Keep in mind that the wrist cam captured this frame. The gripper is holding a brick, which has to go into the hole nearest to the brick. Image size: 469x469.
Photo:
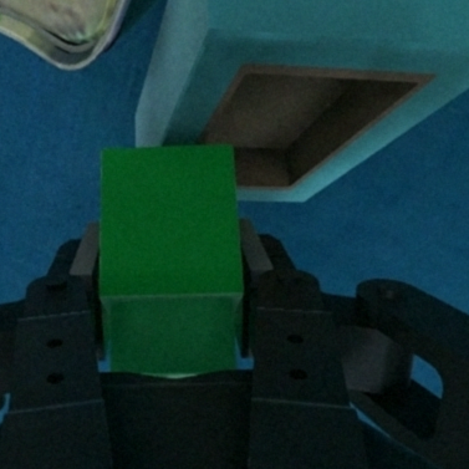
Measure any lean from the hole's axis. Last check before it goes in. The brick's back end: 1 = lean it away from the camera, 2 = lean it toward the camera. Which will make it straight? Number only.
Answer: 1
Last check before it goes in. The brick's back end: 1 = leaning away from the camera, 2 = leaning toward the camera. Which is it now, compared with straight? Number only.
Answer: 2
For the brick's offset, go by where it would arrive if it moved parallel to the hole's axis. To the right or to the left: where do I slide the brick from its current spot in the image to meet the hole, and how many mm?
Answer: To the right, 28.0 mm
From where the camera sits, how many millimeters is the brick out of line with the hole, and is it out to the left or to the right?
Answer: 28.0 mm, to the left
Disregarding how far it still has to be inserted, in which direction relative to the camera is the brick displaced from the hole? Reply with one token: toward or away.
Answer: away
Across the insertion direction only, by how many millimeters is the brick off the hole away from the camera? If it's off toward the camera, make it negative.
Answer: +21.1 mm
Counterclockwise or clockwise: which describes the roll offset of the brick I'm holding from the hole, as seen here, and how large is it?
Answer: Counterclockwise, 10°.
